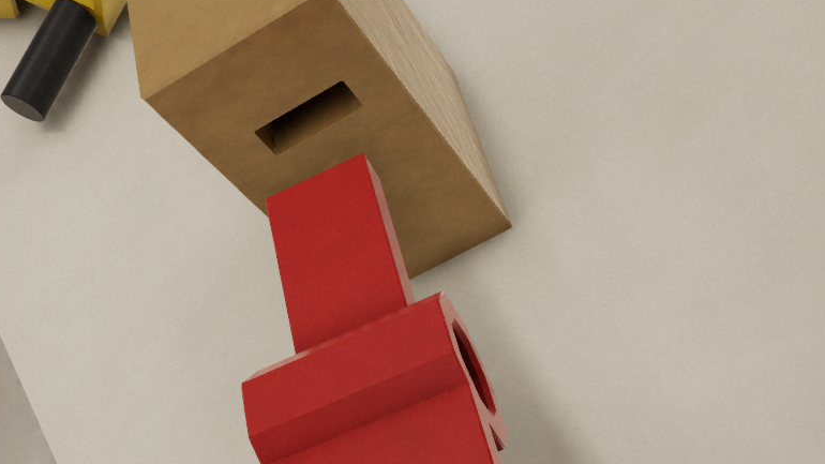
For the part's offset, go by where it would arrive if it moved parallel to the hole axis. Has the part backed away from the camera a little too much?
No
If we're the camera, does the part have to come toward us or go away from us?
away from us
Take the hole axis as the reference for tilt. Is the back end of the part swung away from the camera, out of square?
No
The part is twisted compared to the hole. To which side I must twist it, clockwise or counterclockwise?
Counterclockwise
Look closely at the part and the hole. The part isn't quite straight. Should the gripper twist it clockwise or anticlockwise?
anticlockwise
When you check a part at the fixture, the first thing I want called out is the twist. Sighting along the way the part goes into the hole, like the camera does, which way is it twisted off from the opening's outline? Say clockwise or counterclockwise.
clockwise
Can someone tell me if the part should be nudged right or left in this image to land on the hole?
It should be nudged right.
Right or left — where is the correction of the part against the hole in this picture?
Right
